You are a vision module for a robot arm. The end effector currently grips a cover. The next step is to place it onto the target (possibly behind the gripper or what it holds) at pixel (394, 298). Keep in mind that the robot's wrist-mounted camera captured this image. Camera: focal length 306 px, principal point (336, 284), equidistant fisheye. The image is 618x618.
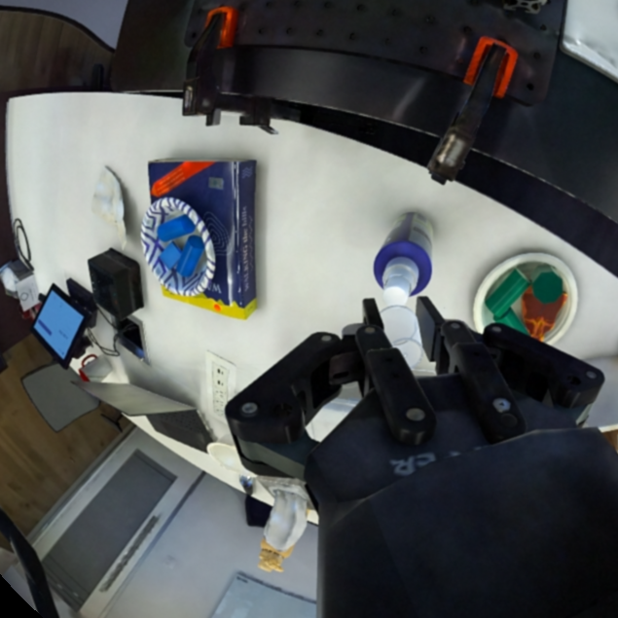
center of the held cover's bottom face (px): (395, 325)
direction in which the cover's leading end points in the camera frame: [0.03, -0.33, 0.94]
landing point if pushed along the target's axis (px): (402, 295)
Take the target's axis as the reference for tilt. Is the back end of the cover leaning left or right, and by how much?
Right, 14°
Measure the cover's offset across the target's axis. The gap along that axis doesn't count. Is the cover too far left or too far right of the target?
right
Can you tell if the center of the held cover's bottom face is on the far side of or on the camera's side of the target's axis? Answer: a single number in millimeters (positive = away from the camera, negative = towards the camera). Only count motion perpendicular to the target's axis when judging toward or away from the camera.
-3.9
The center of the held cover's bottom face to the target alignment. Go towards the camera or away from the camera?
away
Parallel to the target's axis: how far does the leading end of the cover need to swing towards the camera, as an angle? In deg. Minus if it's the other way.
8
